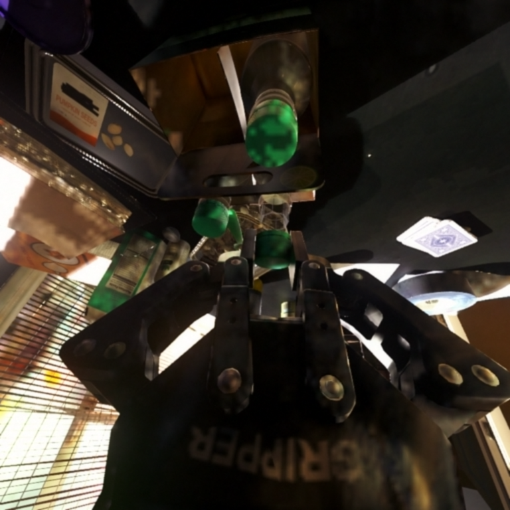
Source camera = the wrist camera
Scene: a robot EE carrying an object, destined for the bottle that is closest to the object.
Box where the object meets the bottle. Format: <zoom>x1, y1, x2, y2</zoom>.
<zoom>210, 180, 310, 280</zoom>
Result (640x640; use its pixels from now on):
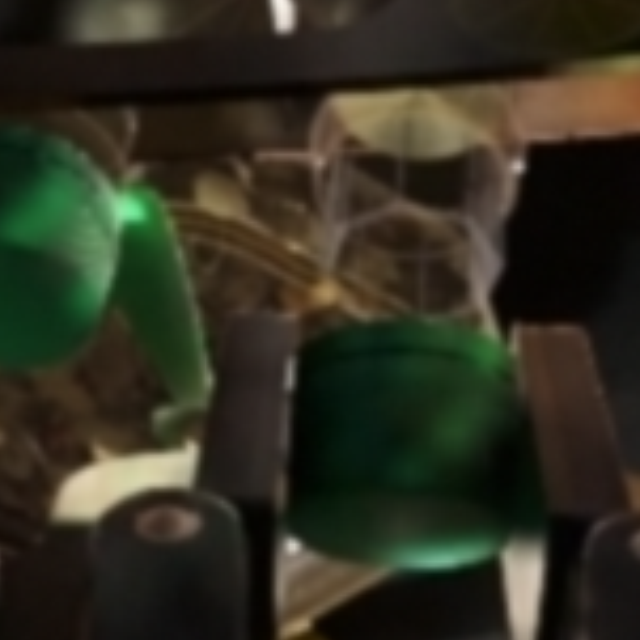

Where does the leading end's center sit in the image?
(404, 376)

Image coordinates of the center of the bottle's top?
(407, 268)

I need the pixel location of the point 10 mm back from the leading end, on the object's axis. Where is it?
(401, 463)

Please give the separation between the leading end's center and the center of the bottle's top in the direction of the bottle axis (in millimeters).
15.3

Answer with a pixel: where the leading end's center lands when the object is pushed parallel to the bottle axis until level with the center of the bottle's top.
(410, 268)

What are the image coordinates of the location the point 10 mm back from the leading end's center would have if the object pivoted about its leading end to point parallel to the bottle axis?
(399, 453)

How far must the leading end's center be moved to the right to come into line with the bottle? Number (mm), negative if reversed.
-0.3

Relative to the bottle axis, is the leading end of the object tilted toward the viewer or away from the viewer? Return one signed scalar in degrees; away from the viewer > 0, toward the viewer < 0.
-12

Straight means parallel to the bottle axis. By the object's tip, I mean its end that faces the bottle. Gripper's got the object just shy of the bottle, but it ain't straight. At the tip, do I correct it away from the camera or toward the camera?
Away

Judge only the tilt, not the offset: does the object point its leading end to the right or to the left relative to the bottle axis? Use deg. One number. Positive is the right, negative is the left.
-1
